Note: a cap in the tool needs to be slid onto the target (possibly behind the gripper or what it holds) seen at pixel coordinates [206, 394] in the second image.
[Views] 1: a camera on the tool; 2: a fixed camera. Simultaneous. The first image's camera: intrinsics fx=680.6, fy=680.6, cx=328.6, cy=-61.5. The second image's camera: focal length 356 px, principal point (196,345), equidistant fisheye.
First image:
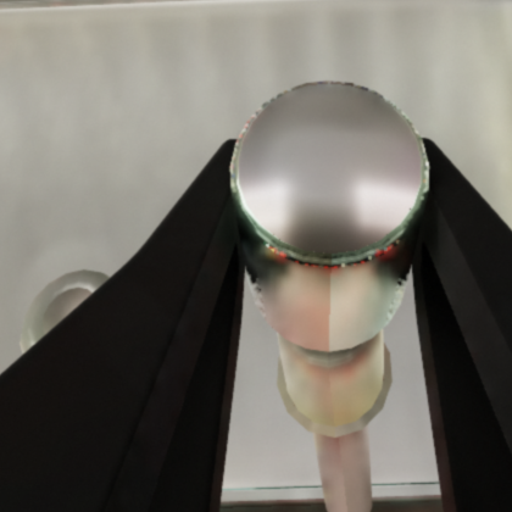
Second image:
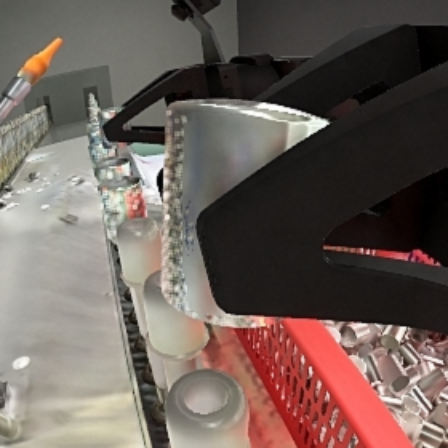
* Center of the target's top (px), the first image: (327,307)
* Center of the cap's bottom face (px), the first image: (327,261)
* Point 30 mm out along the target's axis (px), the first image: (318,218)
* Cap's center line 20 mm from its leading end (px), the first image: (329,204)
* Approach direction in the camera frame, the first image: [0.05, 0.81, 0.59]
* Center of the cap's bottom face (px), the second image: (230,287)
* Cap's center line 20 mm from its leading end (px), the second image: (243,181)
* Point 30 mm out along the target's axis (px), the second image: (201,285)
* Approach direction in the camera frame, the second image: [0.04, 0.72, 0.69]
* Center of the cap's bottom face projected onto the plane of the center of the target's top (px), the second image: (227,383)
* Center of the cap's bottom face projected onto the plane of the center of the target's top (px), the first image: (335,339)

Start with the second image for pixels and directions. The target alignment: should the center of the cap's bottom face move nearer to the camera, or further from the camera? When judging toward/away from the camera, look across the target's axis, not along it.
Nearer

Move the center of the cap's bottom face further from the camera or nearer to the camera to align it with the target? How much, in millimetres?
3.2 mm nearer

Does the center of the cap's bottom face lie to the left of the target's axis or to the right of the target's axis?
Right

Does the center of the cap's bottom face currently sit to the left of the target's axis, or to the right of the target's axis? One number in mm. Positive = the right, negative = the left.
5.1

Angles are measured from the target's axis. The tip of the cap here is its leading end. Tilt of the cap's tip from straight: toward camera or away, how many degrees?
Toward, 5°

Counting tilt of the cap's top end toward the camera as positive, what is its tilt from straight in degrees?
-5°

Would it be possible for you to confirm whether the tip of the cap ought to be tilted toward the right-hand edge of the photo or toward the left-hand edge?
It ought to be tilted toward the right-hand edge.

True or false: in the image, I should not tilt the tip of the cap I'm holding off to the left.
True
